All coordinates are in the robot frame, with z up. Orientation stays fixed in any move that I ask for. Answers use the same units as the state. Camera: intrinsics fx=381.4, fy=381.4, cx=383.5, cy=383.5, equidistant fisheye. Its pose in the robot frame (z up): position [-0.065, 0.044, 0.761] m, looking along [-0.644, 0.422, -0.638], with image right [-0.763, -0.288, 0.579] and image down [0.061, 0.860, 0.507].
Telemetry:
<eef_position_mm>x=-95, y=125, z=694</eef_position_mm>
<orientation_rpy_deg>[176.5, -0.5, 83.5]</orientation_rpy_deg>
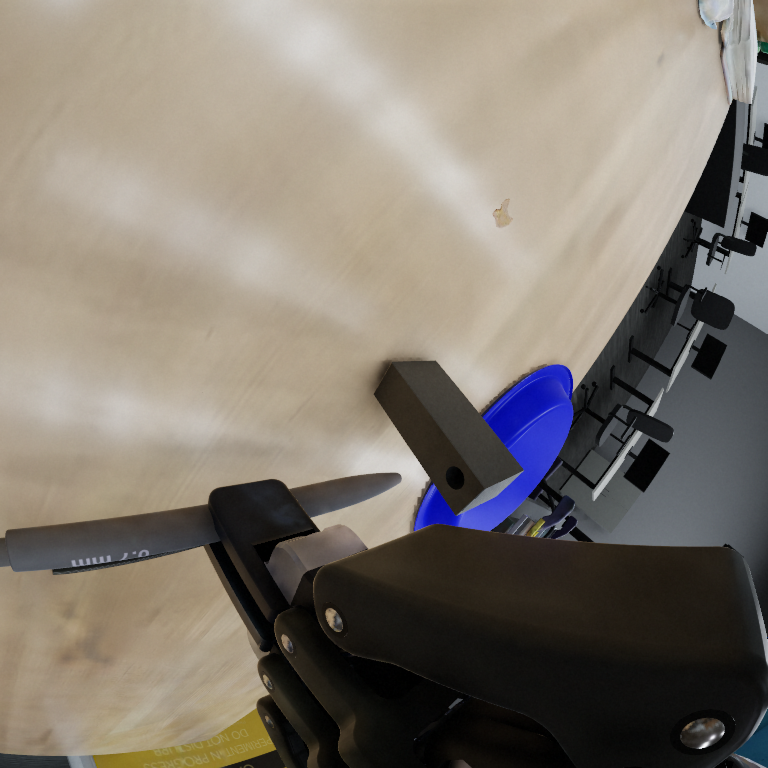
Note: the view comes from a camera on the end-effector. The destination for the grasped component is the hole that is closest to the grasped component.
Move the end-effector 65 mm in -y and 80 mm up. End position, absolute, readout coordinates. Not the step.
x=-95, y=60, z=774
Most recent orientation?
[176.5, -0.5, 83.5]
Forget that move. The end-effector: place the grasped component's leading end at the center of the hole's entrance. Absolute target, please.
x=-117, y=123, z=704
